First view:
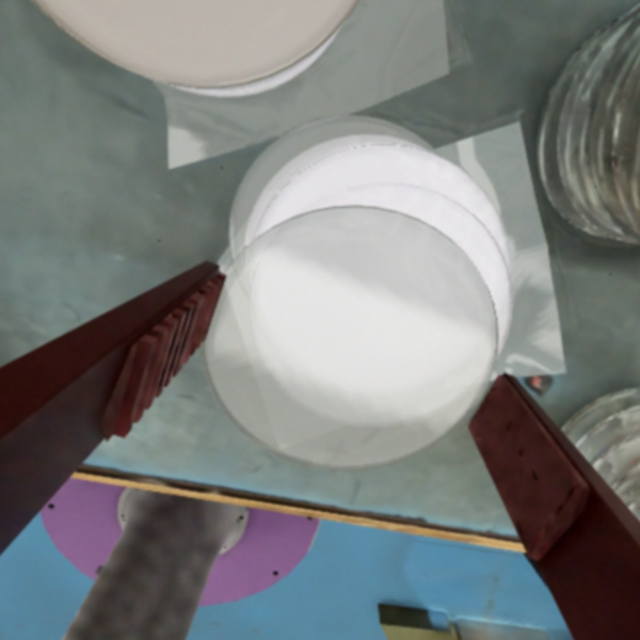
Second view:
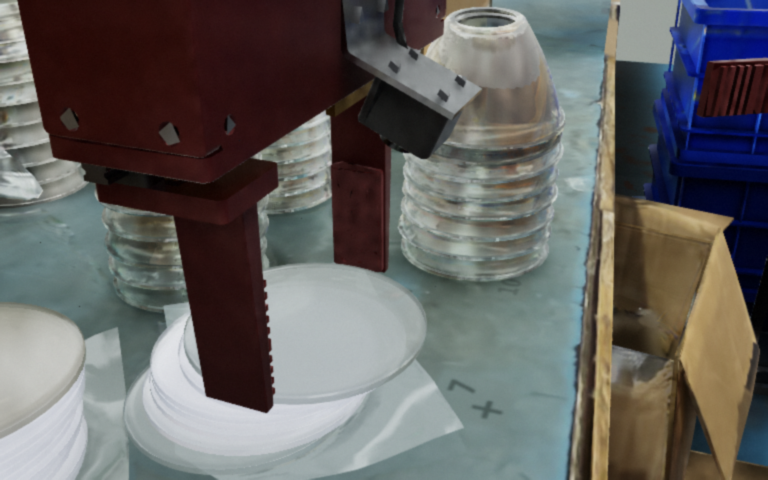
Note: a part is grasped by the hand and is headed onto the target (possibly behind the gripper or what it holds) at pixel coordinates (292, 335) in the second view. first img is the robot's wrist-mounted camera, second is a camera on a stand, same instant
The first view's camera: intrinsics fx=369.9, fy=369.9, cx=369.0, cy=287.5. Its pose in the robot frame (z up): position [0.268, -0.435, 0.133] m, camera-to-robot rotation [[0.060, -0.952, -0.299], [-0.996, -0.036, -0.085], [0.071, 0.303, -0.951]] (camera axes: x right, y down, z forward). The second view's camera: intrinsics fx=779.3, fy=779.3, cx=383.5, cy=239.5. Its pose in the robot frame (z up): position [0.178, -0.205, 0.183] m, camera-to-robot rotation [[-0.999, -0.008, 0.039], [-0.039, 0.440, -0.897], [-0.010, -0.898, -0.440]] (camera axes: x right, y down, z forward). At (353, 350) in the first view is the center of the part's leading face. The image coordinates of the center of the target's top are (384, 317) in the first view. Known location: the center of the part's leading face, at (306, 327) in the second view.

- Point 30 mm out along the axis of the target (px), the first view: (397, 364)
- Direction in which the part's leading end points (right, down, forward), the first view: [-0.06, -0.31, 0.95]
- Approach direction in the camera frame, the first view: [-0.07, -0.30, 0.95]
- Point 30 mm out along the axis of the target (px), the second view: (287, 264)
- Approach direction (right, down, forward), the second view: [0.01, 0.90, 0.44]
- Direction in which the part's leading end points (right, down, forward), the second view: [0.00, 0.89, 0.45]
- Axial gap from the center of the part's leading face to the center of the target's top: 9.9 mm
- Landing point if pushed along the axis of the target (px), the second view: (307, 350)
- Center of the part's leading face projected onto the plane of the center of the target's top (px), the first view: (352, 336)

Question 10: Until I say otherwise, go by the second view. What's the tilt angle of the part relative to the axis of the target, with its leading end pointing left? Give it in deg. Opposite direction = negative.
0

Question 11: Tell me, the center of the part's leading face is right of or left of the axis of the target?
Right

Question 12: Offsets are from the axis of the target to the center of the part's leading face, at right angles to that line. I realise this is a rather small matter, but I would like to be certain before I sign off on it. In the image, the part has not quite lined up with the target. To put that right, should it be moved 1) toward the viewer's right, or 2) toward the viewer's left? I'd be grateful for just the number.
2

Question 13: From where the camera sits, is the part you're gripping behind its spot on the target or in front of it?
In front

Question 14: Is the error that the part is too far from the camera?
No

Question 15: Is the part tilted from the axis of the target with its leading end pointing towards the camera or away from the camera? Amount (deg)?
1° away
